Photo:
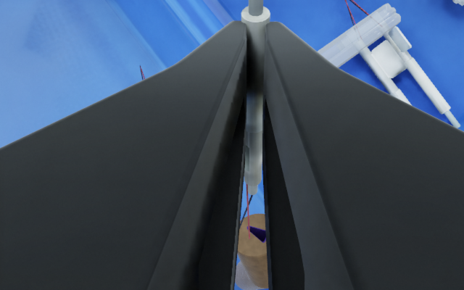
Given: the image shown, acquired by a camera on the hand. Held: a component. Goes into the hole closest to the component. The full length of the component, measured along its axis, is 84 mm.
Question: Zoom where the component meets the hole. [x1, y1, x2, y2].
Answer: [140, 120, 310, 290]
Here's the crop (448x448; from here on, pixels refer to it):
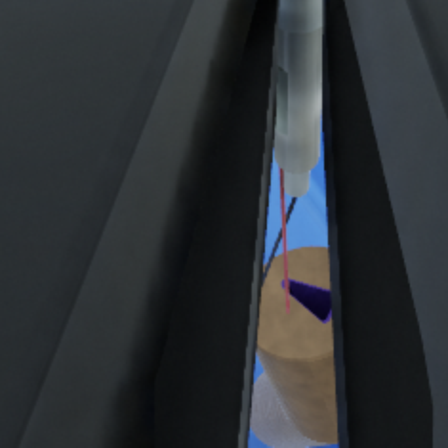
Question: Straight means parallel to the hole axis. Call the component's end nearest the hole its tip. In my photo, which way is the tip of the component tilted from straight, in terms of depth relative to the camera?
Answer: Away from the camera
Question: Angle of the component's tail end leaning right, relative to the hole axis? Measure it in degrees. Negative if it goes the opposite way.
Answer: 11
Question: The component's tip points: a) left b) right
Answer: a
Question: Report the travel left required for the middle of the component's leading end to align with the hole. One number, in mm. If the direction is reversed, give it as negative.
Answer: -3.8
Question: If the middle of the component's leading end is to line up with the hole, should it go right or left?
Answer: Right
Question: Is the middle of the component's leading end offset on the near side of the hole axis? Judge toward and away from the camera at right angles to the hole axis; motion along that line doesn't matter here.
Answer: Yes
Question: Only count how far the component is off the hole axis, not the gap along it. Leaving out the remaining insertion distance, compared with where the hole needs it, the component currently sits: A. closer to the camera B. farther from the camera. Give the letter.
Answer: A
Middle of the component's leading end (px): (272, 306)
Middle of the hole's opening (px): (305, 300)
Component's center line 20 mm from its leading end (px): (271, 206)
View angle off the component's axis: 30°
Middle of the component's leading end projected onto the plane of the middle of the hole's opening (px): (291, 351)
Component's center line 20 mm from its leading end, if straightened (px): (226, 200)
